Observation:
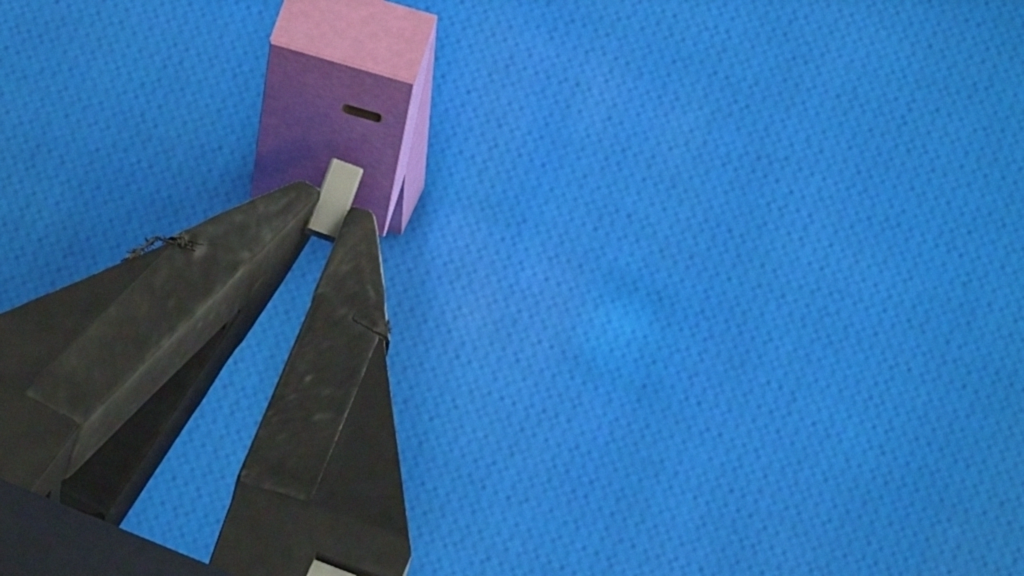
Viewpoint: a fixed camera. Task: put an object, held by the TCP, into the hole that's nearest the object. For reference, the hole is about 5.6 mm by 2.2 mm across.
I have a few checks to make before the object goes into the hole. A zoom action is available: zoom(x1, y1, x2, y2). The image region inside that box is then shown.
zoom(260, 70, 460, 270)
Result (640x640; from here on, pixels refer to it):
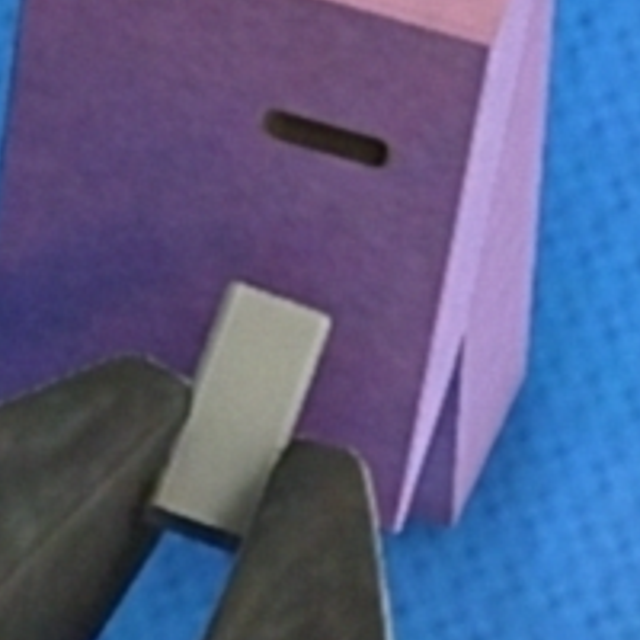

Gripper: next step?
Twist the object 6° counterclockwise, as seen from its tail end. Shift the object 3.0 mm closer to the camera. Then guide it straight in.

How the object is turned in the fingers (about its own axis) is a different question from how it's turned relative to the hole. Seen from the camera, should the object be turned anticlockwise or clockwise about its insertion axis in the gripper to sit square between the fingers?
Anticlockwise

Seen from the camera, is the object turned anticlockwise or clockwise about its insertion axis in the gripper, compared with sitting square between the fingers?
Clockwise
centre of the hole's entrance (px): (327, 139)
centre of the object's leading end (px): (277, 308)
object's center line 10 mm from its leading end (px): (215, 477)
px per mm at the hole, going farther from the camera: 12.6
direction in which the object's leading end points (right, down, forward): [0.25, -0.79, 0.56]
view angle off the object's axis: 55°

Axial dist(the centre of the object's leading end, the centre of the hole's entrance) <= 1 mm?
no
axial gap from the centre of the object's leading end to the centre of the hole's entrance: 7.7 mm
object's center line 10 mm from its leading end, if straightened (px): (218, 481)
